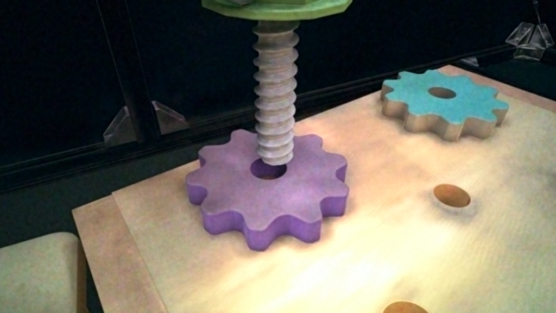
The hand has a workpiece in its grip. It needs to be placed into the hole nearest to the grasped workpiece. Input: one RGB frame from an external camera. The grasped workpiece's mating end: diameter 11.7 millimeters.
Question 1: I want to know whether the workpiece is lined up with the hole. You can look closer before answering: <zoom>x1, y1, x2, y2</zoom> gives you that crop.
<zoom>140, 10, 360, 230</zoom>
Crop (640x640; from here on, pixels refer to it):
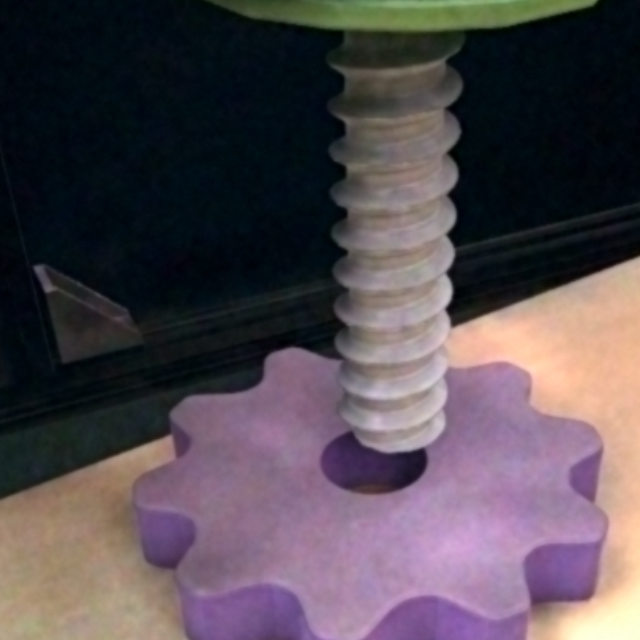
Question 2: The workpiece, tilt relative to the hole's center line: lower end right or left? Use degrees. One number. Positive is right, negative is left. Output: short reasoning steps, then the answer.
Lower end at (395,424)
30 mm back along its center line: (399,157)
If it were straight, that would be at (394,157)
The difference has a component of 5.0 px right
At about 11.08 px/mm, that's 5.0 / 11.08 = 0.5 mm
Its rear end leans asin(0.5 / 30) = 1° that way, so its lower end points left
=> -1
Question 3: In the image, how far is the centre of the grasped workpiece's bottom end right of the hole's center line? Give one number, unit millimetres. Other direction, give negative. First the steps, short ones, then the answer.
Lower end at (395,424), hole at (373,458)
Gap along the axis ≈ 5.8 mm
Pushed straight in, it lands at (396,466)
Its miss has a component of 22.0 px right
Scale that way ≈ 8.93 px/mm
Offset = 22.0 / 8.93 = 2.5 mm
=> +2.5
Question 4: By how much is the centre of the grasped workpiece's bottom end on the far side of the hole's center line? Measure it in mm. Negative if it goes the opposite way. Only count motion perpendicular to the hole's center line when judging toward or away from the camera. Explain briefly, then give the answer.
Lower end at (395,424), hole at (373,458)
Gap along the axis ≈ 5.8 mm
Pushed straight in, it lands at (396,466)
Its miss has a component of 7.7 px towards the camera
Scale that way ≈ 5.59 px/mm
Offset = 7.7 / 5.59 = 1.4 mm
=> -1.4
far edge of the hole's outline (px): (373,426)
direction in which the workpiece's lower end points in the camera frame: [-0.01, 0.80, 0.60]
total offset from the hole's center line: 2.8 mm
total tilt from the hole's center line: 1°
